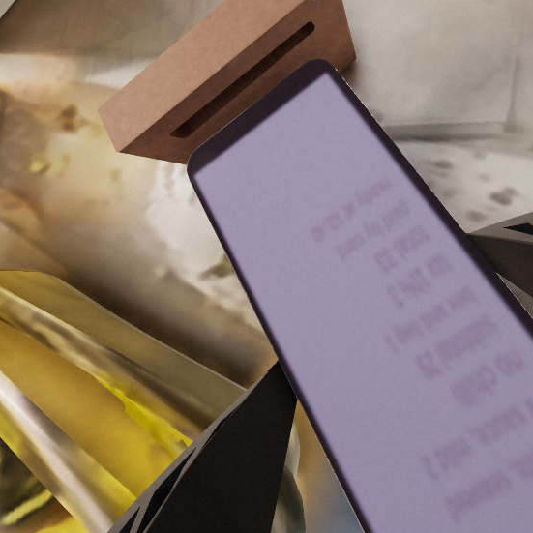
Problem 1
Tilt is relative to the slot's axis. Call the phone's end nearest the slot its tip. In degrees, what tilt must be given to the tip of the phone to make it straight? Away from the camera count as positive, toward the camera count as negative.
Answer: -2°
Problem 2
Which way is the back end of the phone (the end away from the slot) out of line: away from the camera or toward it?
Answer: Toward it
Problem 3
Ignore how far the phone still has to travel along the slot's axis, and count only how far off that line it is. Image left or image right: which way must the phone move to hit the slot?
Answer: Image right
